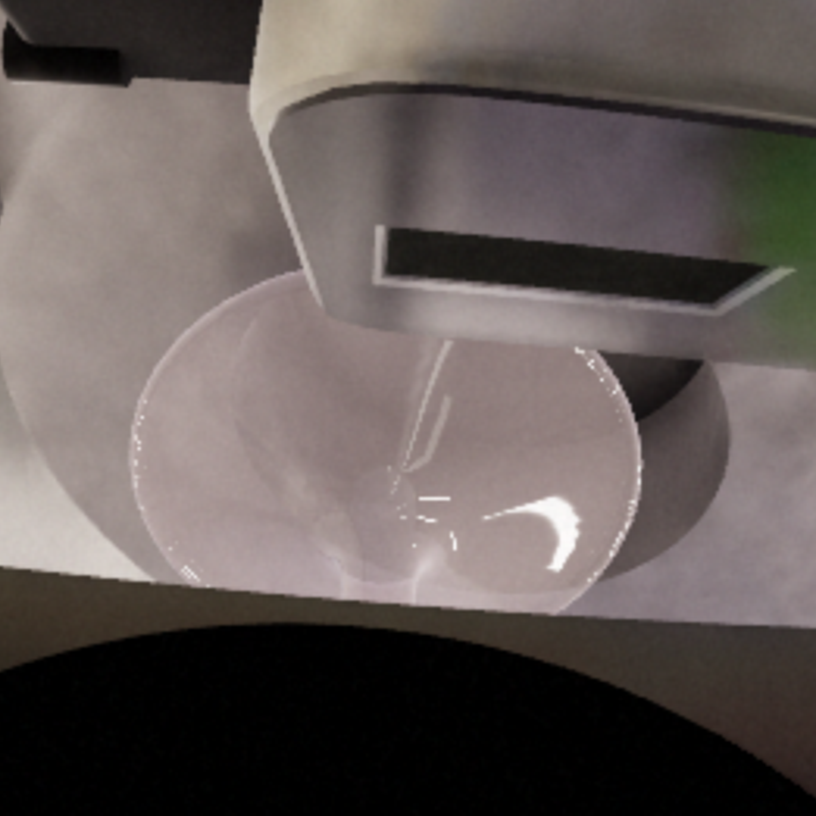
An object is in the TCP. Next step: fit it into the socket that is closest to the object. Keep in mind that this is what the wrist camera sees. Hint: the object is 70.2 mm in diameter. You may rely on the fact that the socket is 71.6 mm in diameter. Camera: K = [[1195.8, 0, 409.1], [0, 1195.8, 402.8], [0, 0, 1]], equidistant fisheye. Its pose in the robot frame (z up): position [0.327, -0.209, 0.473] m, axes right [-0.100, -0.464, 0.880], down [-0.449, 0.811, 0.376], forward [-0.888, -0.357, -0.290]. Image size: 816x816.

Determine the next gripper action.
Swing the object's rear end 7° left and 9° farther from the camera, pivoting on its leading end. Move the object 11.3 mm right and 1.6 mm closer to the camera. Then guide it straight in.
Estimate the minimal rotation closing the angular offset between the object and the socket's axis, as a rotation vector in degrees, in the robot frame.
[-8, 0, 8]
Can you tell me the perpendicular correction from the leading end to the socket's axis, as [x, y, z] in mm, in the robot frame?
[-0.5, -3.7, 10.8]
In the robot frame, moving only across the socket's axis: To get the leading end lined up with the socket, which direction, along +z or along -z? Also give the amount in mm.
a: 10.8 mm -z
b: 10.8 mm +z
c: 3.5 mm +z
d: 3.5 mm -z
b
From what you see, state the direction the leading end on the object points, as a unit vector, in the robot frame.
[-0.44, -0.78, -0.44]
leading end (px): [384, 476]
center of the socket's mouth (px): [475, 440]
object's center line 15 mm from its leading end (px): [380, 552]
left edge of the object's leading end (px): [134, 442]
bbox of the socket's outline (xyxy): [231, 235, 729, 592]
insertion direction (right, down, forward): [0.17, -0.69, 0.70]
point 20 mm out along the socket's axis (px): [455, 550]
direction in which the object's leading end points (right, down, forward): [0.02, -0.60, 0.80]
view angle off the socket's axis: 47°
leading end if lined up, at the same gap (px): [467, 486]
